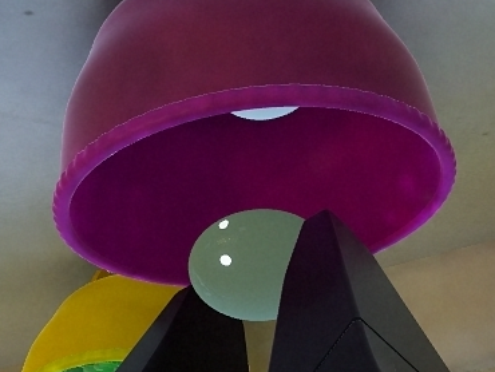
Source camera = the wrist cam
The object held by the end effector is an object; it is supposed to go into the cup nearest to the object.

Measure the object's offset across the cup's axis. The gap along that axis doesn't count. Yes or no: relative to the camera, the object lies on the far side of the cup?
No

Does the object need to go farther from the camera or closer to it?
Farther from the camera, by 0.7 mm.

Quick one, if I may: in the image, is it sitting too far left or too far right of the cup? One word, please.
left

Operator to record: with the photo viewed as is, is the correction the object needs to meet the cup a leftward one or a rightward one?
Rightward

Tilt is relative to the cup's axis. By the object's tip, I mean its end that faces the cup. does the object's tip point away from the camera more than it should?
yes

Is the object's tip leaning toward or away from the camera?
It's leaning away from the camera.

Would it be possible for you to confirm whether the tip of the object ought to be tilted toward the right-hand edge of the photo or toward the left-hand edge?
It ought to be tilted toward the left-hand edge.

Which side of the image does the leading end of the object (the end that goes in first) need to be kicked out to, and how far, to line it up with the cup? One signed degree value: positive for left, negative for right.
3°
